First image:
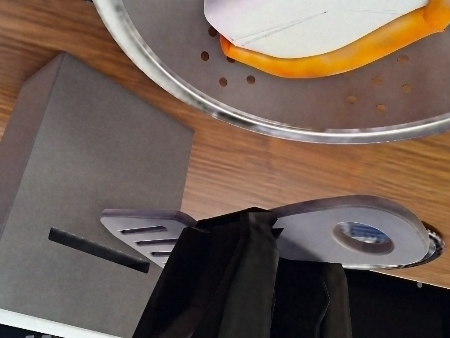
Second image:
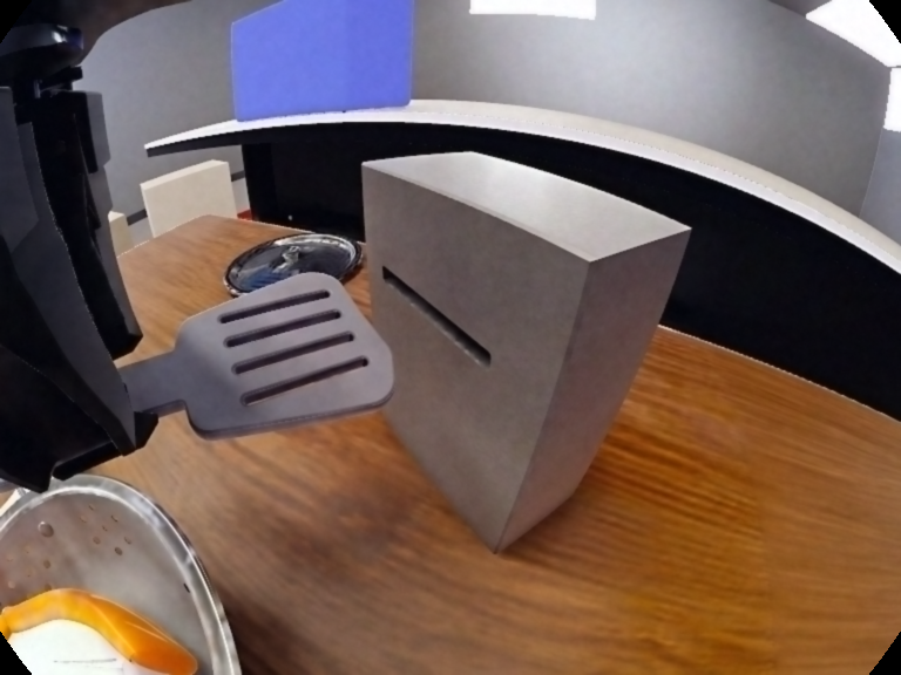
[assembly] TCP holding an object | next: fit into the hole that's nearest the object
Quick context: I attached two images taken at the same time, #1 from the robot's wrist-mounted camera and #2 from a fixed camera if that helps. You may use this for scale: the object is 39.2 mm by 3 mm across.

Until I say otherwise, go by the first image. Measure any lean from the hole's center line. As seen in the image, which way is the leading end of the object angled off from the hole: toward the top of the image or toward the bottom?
top

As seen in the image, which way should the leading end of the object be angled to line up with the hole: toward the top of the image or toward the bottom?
bottom

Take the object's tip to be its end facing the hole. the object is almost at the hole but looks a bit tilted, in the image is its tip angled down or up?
its tip is angled up.

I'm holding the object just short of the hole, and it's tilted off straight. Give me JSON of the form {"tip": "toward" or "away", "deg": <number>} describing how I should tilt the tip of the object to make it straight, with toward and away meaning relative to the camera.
{"tip": "toward", "deg": 3}

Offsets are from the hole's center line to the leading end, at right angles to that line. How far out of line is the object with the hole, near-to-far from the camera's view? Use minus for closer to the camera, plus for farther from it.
+6.0 mm

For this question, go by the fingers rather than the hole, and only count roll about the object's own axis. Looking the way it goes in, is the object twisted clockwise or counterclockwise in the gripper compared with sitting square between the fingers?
It's twisted clockwise in the gripper.

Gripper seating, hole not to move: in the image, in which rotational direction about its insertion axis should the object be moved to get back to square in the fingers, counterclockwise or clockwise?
Counterclockwise

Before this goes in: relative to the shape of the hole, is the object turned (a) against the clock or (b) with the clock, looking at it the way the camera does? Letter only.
b

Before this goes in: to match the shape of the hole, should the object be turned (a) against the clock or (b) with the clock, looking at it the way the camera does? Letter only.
a

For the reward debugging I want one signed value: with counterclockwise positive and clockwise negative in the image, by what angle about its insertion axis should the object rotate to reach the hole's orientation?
13°
